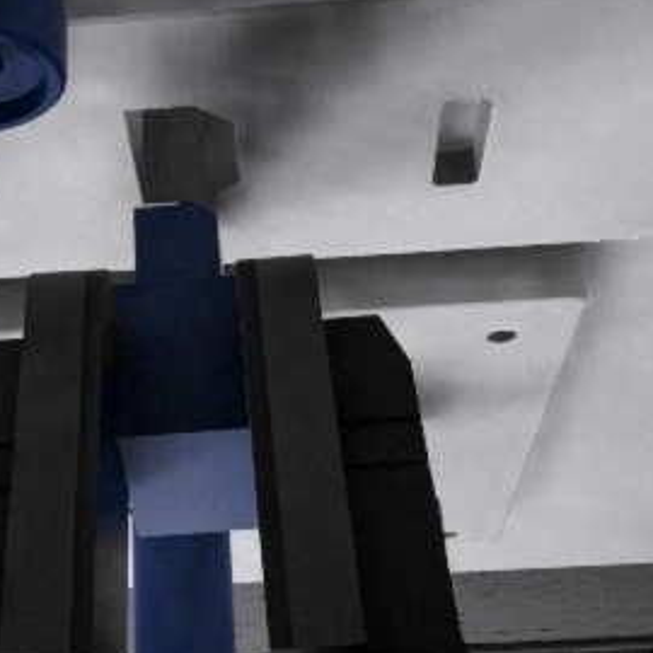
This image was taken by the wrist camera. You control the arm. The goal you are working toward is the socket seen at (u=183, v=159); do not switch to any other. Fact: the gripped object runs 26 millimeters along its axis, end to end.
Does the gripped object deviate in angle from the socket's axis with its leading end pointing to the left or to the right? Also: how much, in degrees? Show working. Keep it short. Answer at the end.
Leading end at (181, 251)
20 mm back along its center line: (190, 428)
If it were straight, that would be at (188, 439)
The difference has a component of 2.0 px to the right
At about 10.56 px/mm, that's 2.0 / 10.56 = 0.2 mm
Its back end leans asin(0.2 / 20) = 1° that way, so its leading end points to the left
Answer: Left, 1 degree
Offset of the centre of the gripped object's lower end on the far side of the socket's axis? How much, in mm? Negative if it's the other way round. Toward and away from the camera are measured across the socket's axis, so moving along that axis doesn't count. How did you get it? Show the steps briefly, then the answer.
Leading end at (181, 251), socket at (183, 159)
Gap along the axis ≈ 4.9 mm
Pushed straight in, it lands at (179, 208)
Its miss has a component of 49.2 px further from the camera
Scale that way ≈ 4.74 px/mm
Offset = 49.2 / 4.74 = 10.4 mm
Answer: 10.4
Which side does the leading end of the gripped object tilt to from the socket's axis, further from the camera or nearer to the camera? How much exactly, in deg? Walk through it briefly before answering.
Leading end at (181, 251)
20 mm back along its center line: (190, 428)
If it were straight, that would be at (188, 439)
The difference has a component of 9.7 px nearer to the camera
At about 3.56 px/mm, that's 9.7 / 3.56 = 2.7 mm
Its back end leans asin(2.7 / 20) = 8° that way, so its leading end points further from the camera
Answer: Further, 8 degrees
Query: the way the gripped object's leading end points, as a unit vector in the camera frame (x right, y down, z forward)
[-0.03, -0.78, 0.63]
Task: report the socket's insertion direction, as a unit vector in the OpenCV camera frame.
[-0.02, -0.86, 0.51]
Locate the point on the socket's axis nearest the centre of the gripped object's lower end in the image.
(185, 203)
